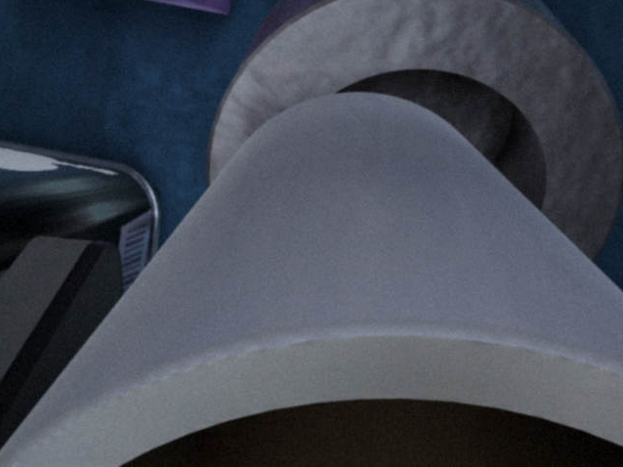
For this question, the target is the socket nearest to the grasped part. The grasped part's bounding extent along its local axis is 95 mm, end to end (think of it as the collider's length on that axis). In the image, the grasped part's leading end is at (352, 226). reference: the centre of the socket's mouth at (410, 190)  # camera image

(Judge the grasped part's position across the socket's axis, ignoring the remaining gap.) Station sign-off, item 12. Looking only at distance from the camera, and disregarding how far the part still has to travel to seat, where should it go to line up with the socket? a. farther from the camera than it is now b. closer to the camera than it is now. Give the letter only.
a

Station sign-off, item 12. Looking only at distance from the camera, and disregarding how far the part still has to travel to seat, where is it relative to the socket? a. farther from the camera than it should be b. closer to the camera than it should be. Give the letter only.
b

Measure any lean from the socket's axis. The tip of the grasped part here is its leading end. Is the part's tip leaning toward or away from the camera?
It's leaning away from the camera.

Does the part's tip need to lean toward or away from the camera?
It needs to lean toward the camera.
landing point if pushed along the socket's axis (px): (354, 177)

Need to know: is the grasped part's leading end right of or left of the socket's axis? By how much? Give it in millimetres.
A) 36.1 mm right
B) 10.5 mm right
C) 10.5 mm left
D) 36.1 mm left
C

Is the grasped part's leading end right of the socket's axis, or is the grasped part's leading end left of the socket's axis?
left

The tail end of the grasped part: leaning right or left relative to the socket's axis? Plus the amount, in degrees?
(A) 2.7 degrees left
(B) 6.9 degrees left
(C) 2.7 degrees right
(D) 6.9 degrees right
C
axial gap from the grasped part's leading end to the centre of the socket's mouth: 19.0 mm
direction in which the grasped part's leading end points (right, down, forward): [0.06, -0.22, 0.97]
